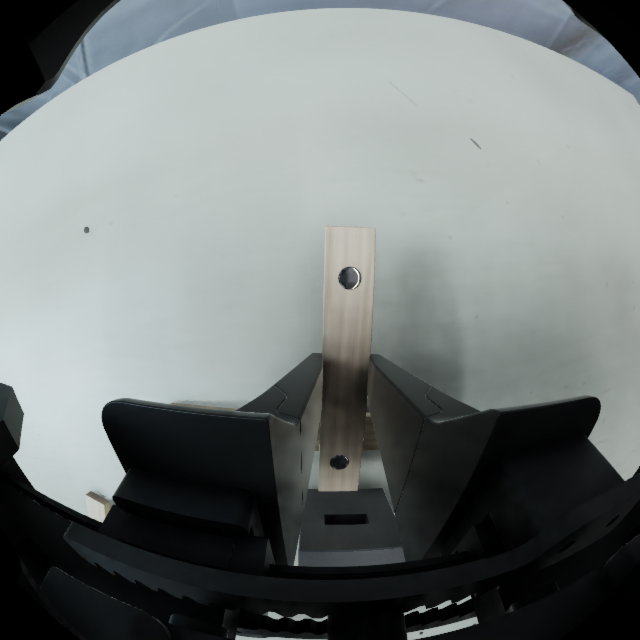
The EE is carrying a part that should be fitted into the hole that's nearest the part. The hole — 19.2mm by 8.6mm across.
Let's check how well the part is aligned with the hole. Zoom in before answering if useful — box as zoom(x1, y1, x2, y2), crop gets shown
zoom(200, 310, 430, 540)
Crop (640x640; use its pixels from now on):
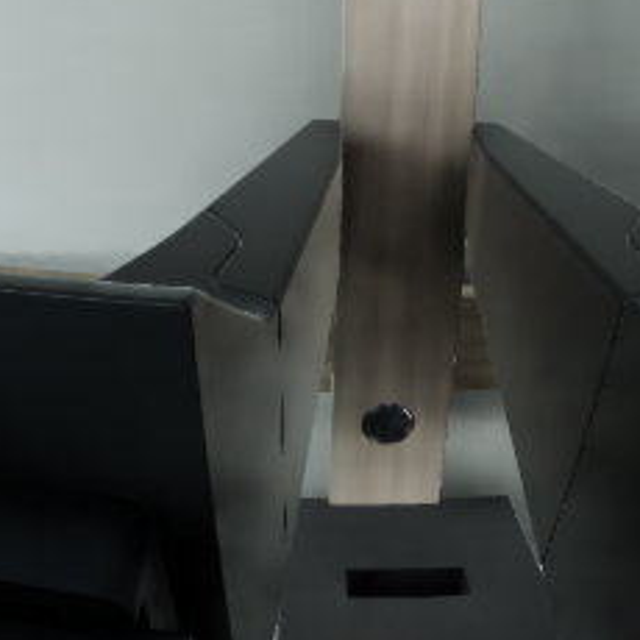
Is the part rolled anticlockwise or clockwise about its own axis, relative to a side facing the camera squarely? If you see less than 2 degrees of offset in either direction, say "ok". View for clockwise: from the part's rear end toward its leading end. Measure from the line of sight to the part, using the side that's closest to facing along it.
anticlockwise
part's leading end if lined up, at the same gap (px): (411, 518)
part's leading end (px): (383, 492)
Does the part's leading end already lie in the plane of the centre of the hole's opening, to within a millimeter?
no
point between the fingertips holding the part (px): (391, 158)
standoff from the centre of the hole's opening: 12.7 mm
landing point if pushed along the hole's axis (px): (380, 554)
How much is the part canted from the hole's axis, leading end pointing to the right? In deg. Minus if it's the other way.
-1
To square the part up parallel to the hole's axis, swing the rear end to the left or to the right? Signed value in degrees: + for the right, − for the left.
-1
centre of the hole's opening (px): (407, 582)
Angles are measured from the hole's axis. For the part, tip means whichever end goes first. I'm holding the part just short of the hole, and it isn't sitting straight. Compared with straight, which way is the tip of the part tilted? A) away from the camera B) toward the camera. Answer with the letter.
A
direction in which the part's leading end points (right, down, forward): [-0.02, 0.99, 0.17]
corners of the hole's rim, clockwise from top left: (345, 568), (463, 566), (471, 595), (346, 598)
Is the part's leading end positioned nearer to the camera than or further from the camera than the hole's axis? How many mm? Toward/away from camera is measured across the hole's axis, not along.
8.4 mm further
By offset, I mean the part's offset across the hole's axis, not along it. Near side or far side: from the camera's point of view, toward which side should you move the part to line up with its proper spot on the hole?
Near side
